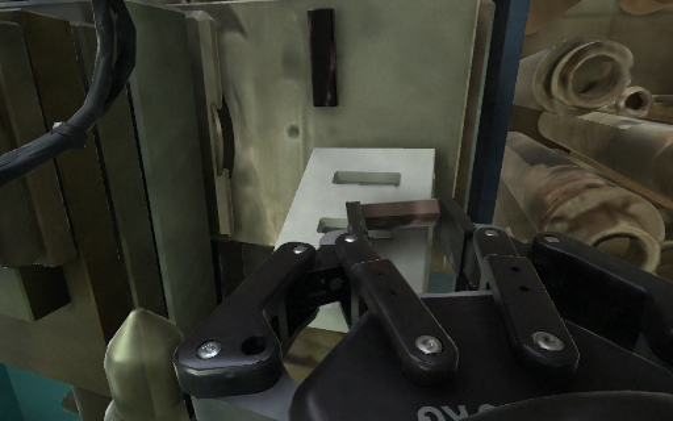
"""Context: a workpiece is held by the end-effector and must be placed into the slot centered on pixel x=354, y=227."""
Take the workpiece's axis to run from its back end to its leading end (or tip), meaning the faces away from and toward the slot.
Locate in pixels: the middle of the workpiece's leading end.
(397, 220)
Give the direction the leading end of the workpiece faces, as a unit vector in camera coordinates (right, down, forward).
[0.03, 0.42, 0.91]
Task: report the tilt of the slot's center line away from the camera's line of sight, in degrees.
38°
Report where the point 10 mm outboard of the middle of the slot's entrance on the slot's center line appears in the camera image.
(351, 215)
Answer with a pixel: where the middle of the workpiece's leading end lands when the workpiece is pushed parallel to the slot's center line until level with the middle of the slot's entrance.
(397, 226)
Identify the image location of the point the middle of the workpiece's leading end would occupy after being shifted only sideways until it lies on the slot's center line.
(352, 221)
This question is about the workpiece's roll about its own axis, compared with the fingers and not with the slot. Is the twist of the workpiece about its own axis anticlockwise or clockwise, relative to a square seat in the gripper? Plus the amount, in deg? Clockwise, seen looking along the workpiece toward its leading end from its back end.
Anticlockwise, 2°
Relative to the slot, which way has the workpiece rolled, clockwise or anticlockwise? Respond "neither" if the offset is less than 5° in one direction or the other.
Anticlockwise
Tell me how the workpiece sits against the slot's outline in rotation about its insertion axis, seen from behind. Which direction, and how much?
Counterclockwise, 15 degrees
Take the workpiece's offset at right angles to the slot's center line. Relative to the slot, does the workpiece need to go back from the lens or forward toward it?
Back from the lens, 4.1 mm.
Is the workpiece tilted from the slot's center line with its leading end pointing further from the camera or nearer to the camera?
Further
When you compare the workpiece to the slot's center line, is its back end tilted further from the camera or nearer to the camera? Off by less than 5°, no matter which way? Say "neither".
Nearer
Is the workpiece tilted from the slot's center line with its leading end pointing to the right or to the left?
Left
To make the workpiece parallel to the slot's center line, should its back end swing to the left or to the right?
Left
